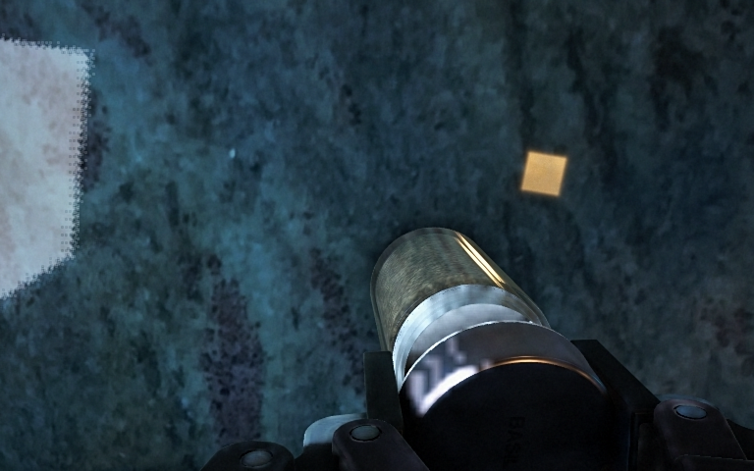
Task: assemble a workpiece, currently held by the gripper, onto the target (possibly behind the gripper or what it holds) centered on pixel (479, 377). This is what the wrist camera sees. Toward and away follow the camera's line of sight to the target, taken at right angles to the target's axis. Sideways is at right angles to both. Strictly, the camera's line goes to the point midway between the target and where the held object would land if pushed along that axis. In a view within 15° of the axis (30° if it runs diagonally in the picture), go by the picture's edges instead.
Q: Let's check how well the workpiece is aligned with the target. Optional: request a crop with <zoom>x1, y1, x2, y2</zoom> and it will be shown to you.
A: <zoom>360, 121, 710, 471</zoom>
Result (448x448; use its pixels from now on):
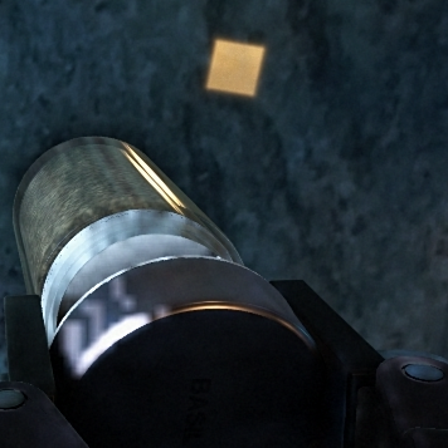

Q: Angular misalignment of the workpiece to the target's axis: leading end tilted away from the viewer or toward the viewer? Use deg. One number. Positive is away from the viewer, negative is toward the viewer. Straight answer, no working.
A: -13

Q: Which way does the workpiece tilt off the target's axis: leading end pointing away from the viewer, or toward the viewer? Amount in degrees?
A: Toward, 13°
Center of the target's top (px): [153, 328]
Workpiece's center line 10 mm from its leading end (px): [186, 403]
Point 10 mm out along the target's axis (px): [164, 351]
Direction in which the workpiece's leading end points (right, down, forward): [-0.10, -0.41, 0.90]
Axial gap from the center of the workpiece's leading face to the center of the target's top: 14.3 mm
